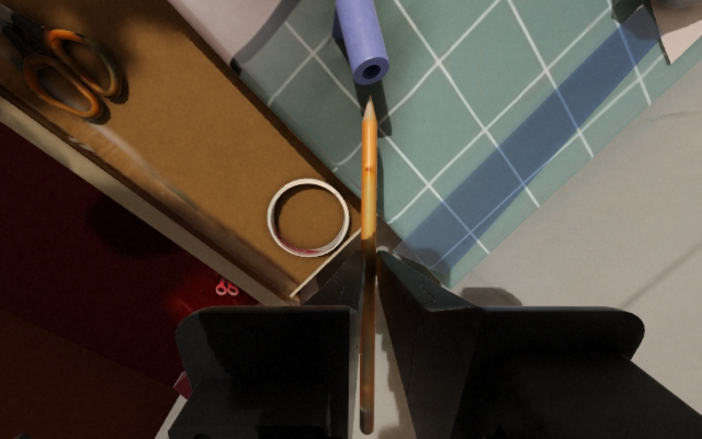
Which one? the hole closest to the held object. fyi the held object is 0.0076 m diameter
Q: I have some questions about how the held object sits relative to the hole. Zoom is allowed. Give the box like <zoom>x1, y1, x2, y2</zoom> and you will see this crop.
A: <zoom>320, 30, 450, 160</zoom>
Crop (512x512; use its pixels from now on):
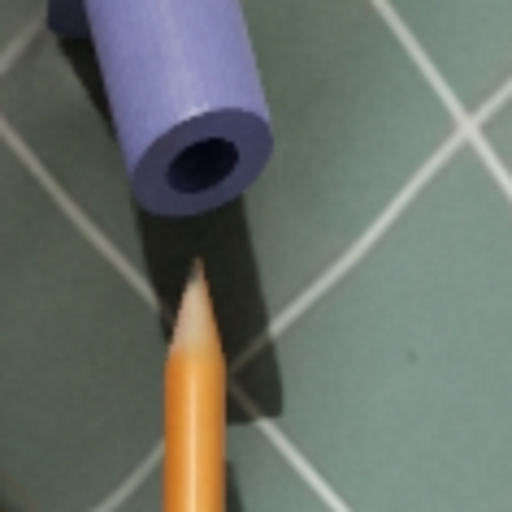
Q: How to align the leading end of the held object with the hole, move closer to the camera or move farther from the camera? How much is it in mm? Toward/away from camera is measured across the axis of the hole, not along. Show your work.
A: Leading end at [196, 255], hole at [202, 166]
Gap along the axis ≈ 7.0 mm
Pushed straight in, it lands at [183, 202]
Its miss has a component of 26.5 px farther from the camera
Scale that way ≈ 5.2 px/mm
Offset = 26.5 / 5.2 = 5.1 mm
So: 5.1 mm closer
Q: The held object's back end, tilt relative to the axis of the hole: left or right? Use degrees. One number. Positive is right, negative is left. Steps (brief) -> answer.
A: Leading end at [196, 255]
20 mm back along its center line: [194, 414]
If it were straight, that would be at [235, 406]
The difference has a component of 41.1 px left
At about 8.2 px/mm, that's 41.1 / 8.2 = 5.0 mm
Its back end leans asin(5.0 / 20) = 14° that way, so its leading end points right
So: -14
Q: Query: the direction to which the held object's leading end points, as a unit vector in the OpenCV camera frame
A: [0.01, -1.00, -0.01]
